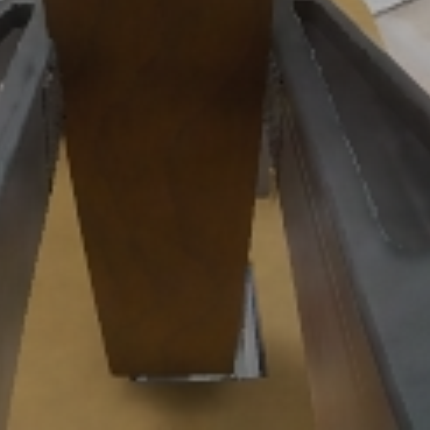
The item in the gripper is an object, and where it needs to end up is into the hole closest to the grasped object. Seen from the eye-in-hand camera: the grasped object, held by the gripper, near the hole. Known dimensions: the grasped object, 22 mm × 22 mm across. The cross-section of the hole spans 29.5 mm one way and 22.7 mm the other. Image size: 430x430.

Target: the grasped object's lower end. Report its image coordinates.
x=171, y=331
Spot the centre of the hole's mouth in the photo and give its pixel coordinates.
x=196, y=319
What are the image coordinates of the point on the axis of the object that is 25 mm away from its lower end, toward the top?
x=169, y=282
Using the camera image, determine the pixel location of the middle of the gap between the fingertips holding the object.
x=161, y=19
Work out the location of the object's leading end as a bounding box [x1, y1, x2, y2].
[112, 285, 232, 378]
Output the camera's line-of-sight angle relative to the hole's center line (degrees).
33.7
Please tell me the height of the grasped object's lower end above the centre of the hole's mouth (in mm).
3.2
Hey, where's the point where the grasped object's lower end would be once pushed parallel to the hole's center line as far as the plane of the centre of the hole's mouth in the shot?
x=172, y=339
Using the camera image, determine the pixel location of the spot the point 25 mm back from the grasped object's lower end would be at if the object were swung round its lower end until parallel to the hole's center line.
x=167, y=262
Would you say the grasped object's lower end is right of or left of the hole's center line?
left
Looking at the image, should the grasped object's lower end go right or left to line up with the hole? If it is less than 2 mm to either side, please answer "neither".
right
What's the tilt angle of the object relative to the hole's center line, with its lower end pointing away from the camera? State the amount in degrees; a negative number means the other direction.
10.4
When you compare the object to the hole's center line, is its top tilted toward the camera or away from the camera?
toward
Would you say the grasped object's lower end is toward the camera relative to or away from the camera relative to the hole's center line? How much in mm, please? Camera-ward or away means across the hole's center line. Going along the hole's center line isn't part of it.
5.1 mm toward
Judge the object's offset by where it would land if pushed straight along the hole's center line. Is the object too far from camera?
No
